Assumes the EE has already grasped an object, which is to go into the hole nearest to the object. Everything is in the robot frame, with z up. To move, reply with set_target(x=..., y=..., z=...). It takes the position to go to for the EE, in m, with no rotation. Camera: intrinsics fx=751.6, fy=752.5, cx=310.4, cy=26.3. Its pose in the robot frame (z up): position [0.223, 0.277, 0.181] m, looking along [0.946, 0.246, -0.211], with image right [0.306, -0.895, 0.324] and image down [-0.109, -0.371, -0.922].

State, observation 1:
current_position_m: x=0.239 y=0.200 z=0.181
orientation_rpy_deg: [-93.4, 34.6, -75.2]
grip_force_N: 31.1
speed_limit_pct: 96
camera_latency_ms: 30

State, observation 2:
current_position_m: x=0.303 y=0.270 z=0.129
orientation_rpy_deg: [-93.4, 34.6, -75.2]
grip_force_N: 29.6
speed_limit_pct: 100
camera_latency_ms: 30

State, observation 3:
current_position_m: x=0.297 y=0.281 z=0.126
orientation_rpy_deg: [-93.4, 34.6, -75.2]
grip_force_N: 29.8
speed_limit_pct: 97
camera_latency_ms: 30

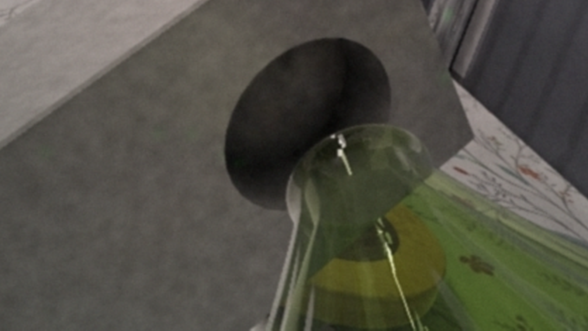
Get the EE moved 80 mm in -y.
set_target(x=0.297, y=0.201, z=0.126)
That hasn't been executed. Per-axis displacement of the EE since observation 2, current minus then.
x=-0.006 y=0.011 z=-0.003
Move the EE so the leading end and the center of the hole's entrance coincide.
set_target(x=0.302, y=0.295, z=0.131)
